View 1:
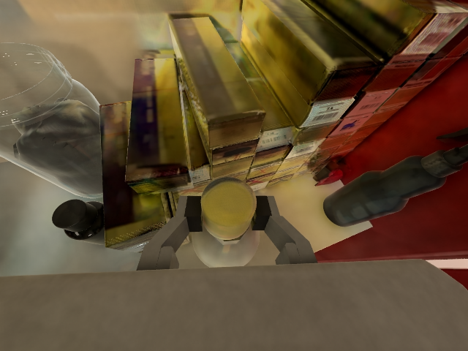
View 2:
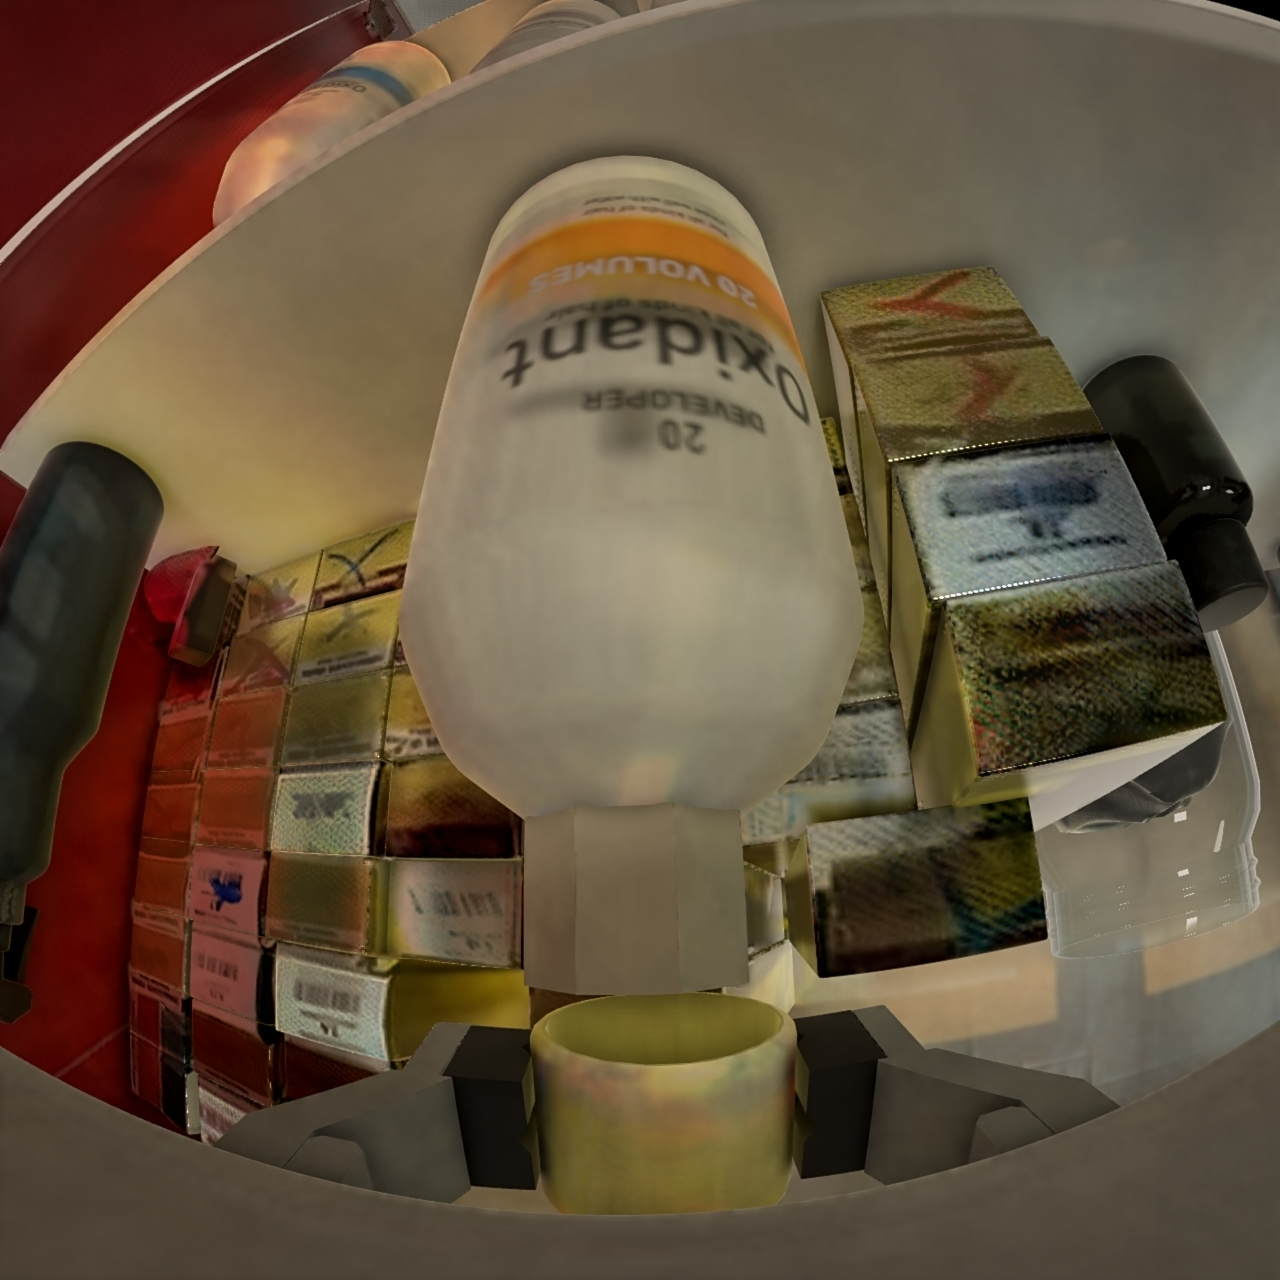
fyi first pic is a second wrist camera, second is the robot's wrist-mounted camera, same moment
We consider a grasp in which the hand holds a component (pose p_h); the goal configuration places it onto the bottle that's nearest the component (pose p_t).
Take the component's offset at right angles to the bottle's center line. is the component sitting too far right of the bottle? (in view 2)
yes
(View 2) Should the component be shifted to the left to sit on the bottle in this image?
Yes
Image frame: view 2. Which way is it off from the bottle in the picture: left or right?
Right
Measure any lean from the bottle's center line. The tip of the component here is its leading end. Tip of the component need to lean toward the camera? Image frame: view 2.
No
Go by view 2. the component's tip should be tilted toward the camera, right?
no
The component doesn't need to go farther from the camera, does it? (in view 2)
No, it doesn't.
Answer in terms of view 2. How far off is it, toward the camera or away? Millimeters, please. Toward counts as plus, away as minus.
-2.8 mm
